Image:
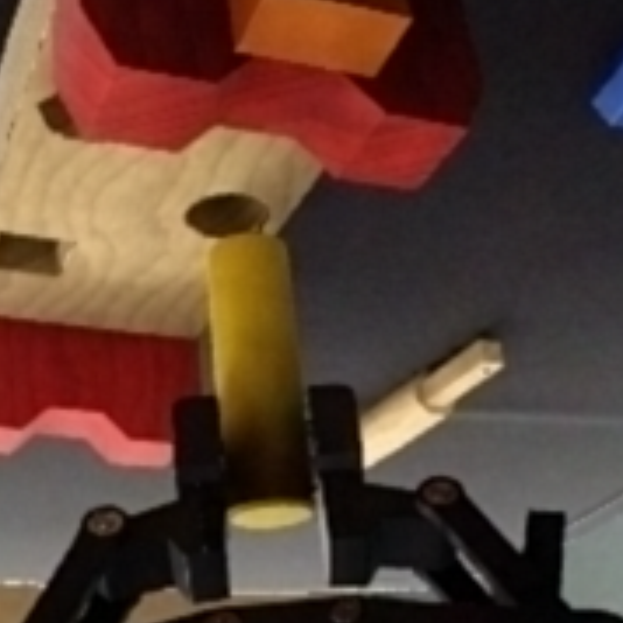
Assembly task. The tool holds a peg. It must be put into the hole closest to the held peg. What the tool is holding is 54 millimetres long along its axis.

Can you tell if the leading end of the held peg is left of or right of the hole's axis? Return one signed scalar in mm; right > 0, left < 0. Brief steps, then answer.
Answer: Leading end at [246, 249], hole at [226, 216]
Gap along the axis ≈ 6.0 mm
Pushed straight in, it lands at [244, 223]
Its miss has a component of 16.9 px right
Scale that way ≈ 5.1 px/mm
Offset = 16.9 / 5.1 = 3.3 mm
So: +3.3
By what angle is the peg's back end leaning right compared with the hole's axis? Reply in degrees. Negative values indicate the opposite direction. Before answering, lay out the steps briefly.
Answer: Leading end at [246, 249]
50 mm back along its center line: [269, 495]
If it were straight, that would be at [267, 495]
The difference has a component of 2.0 px right
At about 5.8 px/mm, that's 2.0 / 5.8 = 0.3 mm
Its back end leans asin(0.3 / 50) = 0° that way
So: 0
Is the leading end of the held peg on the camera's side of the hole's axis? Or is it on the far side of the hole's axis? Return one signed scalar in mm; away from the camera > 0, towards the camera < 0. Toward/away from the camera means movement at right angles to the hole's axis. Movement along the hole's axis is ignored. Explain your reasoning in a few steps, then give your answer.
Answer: Leading end at [246, 249], hole at [226, 216]
Gap along the axis ≈ 6.0 mm
Pushed straight in, it lands at [244, 223]
Its miss has a component of 8.3 px away from the camera
Scale that way ≈ 2.65 px/mm
Offset = 8.3 / 2.65 = 3.1 mm
So: +3.1
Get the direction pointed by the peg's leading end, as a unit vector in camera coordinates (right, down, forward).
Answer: [-0.07, -0.76, 0.64]
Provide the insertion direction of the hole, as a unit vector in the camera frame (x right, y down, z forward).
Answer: [-0.07, -0.76, 0.65]
